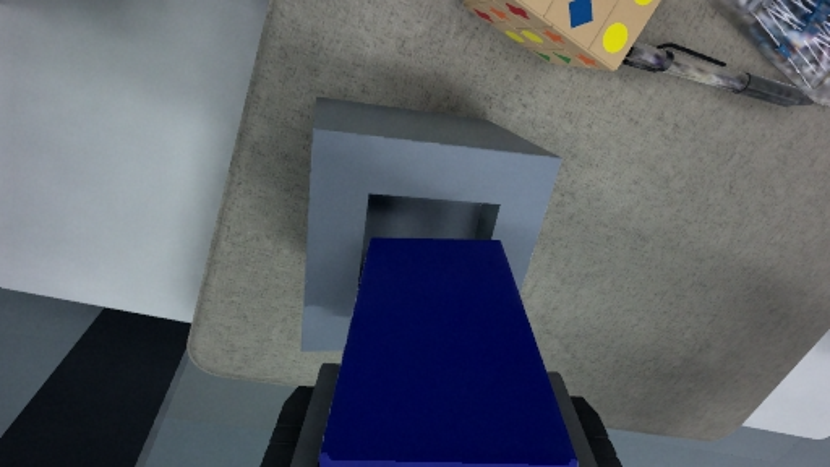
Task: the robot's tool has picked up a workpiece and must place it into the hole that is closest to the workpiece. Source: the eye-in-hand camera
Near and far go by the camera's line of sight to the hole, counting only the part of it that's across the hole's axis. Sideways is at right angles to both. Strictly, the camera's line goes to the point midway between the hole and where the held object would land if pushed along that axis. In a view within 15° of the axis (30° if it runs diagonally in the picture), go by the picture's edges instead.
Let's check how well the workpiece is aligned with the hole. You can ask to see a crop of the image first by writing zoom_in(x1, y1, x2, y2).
zoom_in(220, 87, 600, 467)
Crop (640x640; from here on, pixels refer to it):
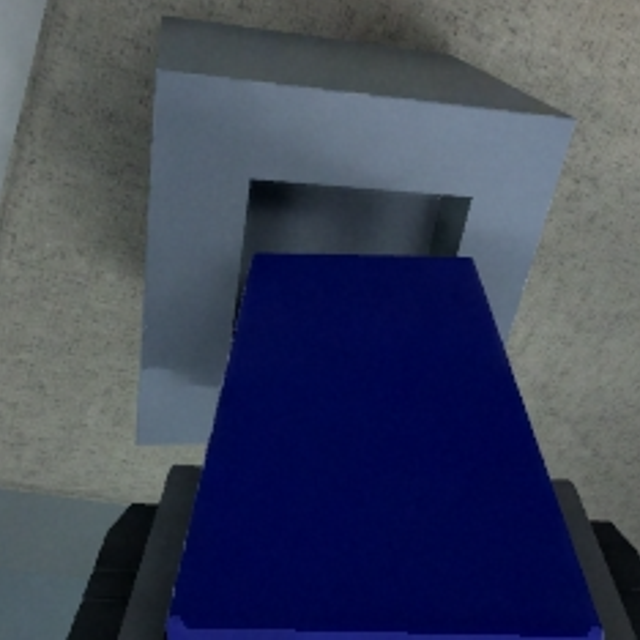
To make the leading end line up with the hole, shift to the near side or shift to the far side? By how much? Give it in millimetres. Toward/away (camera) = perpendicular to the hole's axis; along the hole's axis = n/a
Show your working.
Leading end at (359, 343), hole at (346, 290)
Gap along the axis ≈ 12.2 mm
Pushed straight in, it lands at (346, 313)
Its miss has a component of 21.6 px to the far side
Scale that way ≈ 3.69 px/mm
Offset = 21.6 / 3.69 = 5.9 mm
=> 5.9 mm to the near side
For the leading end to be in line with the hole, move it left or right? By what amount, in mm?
2.2 mm right
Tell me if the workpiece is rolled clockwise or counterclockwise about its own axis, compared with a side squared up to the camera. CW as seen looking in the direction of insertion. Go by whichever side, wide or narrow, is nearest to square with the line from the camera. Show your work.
Across its leading end, its midline runs from (255, 341) to (463, 345)
Square to the camera, that would run from (256, 346) to (463, 339)
So it's rolled about 4° clockwise
=> Clockwise
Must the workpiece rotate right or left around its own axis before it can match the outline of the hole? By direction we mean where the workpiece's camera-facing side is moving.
Right
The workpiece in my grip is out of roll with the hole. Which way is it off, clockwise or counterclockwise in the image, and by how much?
Counterclockwise, by 9°.
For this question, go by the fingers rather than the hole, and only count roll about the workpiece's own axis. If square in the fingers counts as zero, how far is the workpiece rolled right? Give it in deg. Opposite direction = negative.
-1
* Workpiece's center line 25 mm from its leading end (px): (362, 425)
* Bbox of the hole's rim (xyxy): [225, 177, 473, 380]
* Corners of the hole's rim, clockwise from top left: (249, 177), (473, 196), (425, 380), (225, 379)
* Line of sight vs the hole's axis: 32°
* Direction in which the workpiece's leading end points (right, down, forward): [0.02, -0.47, 0.88]
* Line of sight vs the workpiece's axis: 36°
